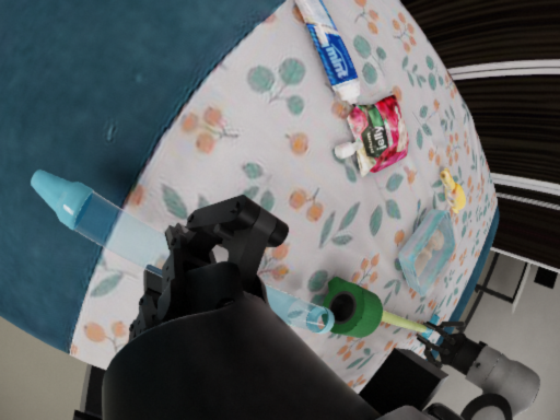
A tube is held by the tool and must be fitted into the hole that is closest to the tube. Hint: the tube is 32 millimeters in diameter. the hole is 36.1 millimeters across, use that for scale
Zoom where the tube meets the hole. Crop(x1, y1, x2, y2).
crop(220, 280, 350, 410)
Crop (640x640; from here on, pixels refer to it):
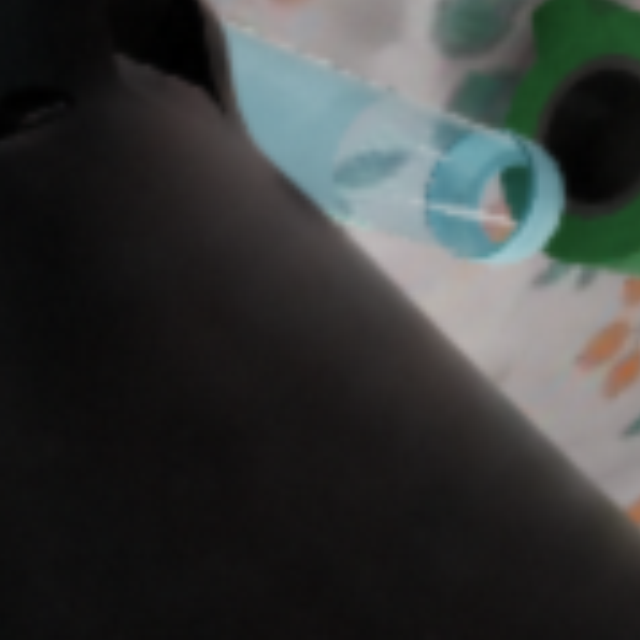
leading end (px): (513, 204)
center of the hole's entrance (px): (599, 135)
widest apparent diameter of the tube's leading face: 124 px
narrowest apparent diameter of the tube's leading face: 98 px
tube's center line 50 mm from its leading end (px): (374, 158)
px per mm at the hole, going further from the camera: 3.0
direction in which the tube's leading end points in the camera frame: [0.70, 0.49, 0.51]
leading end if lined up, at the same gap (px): (542, 115)
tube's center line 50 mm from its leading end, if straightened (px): (362, 161)
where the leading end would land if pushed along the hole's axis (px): (573, 220)

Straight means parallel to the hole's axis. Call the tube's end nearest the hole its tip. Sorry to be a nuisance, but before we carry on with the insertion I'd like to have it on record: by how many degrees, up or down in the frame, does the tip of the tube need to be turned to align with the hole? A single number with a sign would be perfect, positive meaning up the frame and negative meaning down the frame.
+2°

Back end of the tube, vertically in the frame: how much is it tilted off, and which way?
2°, up
